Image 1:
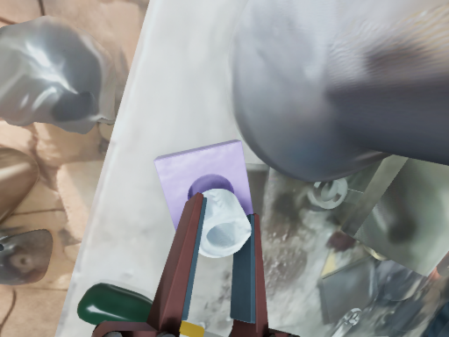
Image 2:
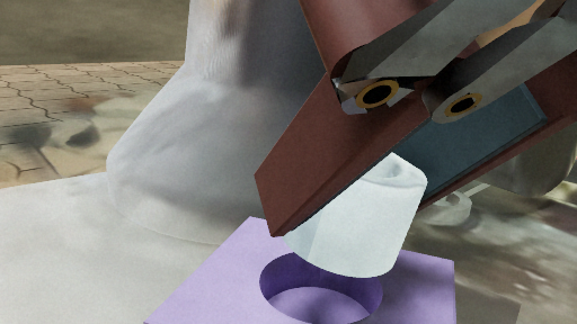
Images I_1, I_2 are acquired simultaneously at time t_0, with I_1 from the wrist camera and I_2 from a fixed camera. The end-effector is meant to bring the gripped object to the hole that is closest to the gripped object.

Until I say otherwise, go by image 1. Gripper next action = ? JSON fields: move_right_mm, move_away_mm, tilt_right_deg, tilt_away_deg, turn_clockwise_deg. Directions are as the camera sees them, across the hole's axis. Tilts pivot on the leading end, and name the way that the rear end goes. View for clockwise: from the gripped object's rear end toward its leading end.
{"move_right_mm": -0.1, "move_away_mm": -3.7, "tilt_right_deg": 0, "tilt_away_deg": -11, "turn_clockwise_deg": 0}
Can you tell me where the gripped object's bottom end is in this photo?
(215,209)
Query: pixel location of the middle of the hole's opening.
(211,196)
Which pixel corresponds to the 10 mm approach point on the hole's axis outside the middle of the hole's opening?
(212,201)
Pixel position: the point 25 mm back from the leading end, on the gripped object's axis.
(222,233)
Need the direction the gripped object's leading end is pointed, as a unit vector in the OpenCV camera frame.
[-0.23, -0.41, 0.88]
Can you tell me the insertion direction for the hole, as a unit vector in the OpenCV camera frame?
[-0.18, -0.24, 0.95]
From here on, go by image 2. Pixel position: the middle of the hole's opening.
(320,282)
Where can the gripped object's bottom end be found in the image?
(336,237)
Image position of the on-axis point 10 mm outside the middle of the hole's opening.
(323,256)
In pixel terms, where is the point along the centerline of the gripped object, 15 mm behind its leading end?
(350,196)
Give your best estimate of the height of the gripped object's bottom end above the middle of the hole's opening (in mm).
17.7 mm
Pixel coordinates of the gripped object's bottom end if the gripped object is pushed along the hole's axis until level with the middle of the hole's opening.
(331,285)
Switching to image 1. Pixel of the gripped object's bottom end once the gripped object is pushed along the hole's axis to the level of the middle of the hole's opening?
(212,200)
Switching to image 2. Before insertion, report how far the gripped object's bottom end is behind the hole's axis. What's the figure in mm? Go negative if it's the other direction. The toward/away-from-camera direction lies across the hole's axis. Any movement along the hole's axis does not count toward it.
-0.5
